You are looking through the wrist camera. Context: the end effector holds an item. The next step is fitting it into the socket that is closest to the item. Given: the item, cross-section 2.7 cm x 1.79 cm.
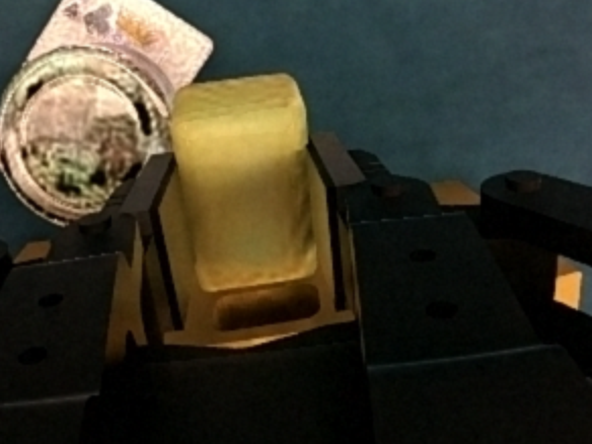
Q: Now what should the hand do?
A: Swing the item's back end 10° to the far side, pivoting on its leading end. Move the item 11.8 mm to the far side. Then push it straight in.
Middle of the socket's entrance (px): [266, 306]
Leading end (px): [259, 270]
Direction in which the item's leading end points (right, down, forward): [0.12, 0.91, 0.39]
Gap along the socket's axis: 16.0 mm
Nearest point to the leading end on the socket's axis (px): [257, 249]
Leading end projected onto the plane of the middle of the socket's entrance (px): [268, 330]
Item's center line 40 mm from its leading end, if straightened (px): [232, 94]
